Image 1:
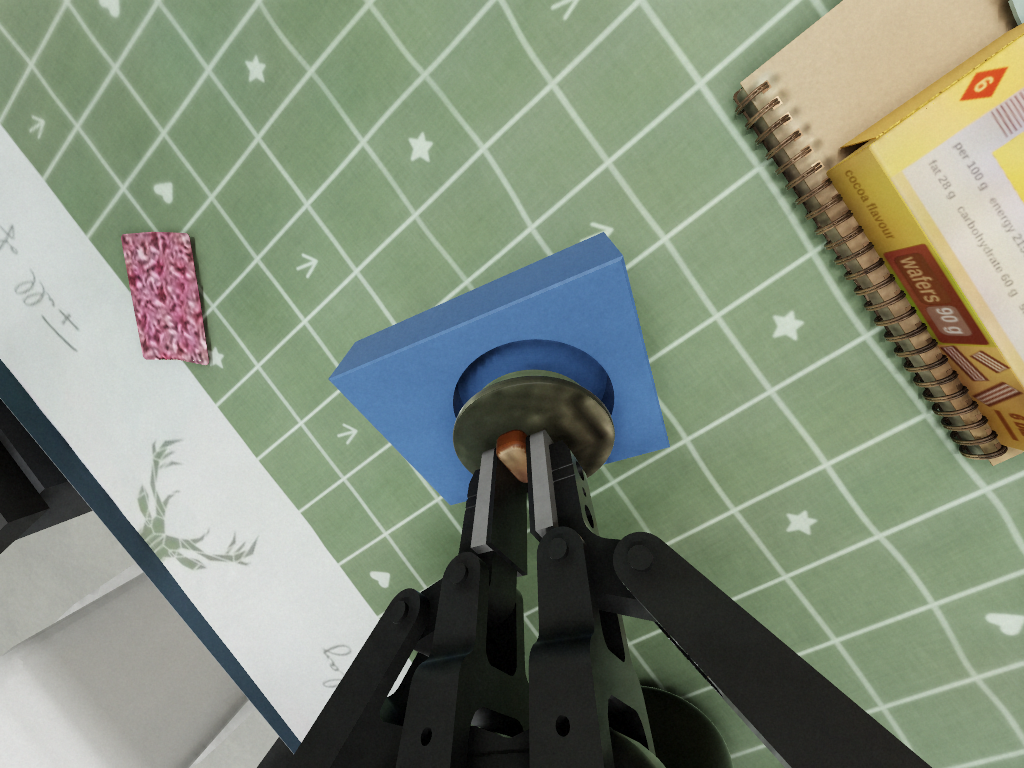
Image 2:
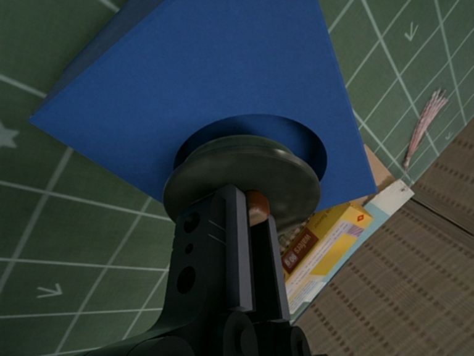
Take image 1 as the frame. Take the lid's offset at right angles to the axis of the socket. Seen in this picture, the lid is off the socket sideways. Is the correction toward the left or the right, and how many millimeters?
Toward the right, 0.7 mm
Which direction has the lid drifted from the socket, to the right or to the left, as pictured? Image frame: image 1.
It has drifted to the left.
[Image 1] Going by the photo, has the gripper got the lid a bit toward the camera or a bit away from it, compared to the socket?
A bit away from the camera, 4.1 mm.
